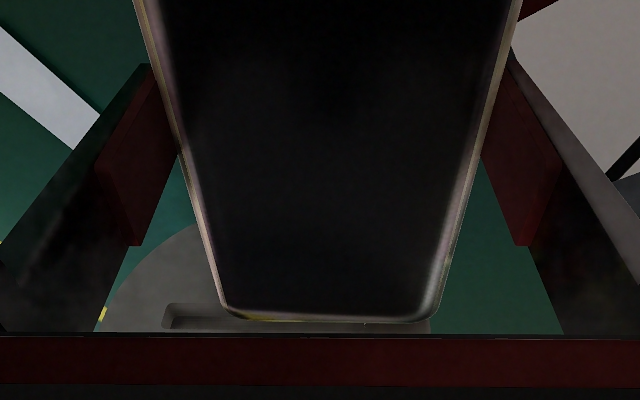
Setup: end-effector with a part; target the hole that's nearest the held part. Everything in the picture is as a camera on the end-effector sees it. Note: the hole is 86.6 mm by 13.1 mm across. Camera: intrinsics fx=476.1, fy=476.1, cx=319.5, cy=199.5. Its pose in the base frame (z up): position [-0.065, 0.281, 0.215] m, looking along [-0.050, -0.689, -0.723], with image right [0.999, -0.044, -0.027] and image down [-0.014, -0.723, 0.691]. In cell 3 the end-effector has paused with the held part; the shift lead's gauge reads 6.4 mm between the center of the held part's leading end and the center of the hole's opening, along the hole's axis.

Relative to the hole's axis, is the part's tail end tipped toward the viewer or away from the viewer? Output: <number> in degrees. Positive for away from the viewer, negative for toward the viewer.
-1
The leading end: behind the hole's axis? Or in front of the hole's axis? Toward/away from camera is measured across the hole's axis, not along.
In front
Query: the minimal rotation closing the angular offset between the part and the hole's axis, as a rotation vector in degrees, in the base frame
[0, 0, 1]
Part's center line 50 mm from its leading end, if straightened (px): (324, 230)
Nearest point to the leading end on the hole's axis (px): (261, 308)
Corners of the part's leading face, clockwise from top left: (243, 301), (416, 304), (419, 325), (240, 322)
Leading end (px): (329, 313)
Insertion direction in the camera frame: [0.04, 0.72, 0.69]
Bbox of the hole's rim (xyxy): [159, 302, 365, 331]
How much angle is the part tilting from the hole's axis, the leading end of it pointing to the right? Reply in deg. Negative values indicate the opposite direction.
-1
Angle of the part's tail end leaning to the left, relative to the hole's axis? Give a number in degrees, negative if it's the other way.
-1
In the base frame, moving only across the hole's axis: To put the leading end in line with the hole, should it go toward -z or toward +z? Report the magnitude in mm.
-z, 2.6 mm
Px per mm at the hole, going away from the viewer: 2.0
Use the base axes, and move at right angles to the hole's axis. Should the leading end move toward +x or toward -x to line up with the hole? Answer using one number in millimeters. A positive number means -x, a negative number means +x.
28.5
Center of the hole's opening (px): (263, 316)
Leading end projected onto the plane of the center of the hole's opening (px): (329, 321)
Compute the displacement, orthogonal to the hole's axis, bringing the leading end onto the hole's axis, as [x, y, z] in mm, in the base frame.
[-28.5, 0.0, -2.6]
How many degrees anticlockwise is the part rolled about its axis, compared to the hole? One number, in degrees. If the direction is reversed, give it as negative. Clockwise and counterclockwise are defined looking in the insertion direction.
0
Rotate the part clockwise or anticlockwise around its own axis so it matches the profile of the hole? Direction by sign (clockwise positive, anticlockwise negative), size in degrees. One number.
0
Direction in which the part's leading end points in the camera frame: [0.02, 0.72, 0.70]
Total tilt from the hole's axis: 1 deg
